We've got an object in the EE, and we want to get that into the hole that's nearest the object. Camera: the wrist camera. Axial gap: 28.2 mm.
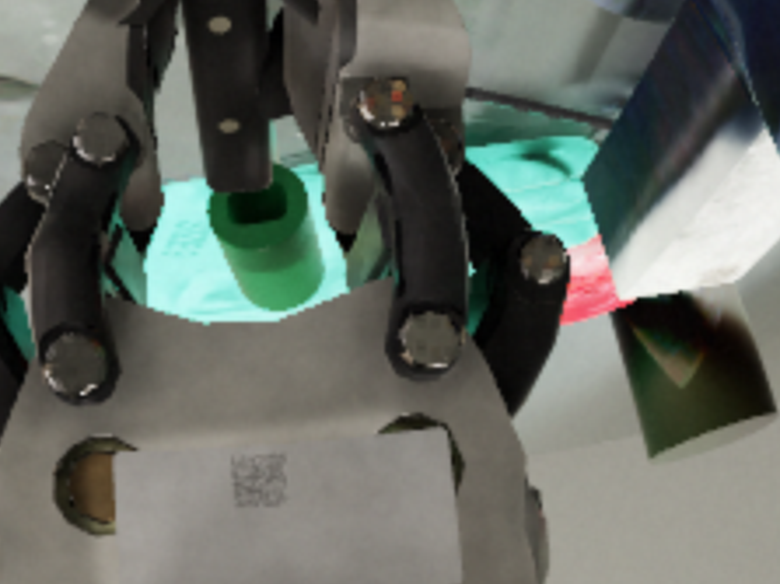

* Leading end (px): [238, 178]
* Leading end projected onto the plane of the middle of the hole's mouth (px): [257, 229]
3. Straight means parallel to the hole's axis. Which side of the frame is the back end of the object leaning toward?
Right
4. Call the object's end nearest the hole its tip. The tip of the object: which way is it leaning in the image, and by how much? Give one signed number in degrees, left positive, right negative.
9°
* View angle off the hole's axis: 31 degrees
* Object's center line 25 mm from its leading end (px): [233, 118]
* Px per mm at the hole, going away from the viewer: 2.9
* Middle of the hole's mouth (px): [256, 203]
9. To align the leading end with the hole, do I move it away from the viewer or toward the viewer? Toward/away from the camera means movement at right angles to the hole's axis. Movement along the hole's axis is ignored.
Away
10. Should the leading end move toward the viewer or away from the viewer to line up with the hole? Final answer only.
Away
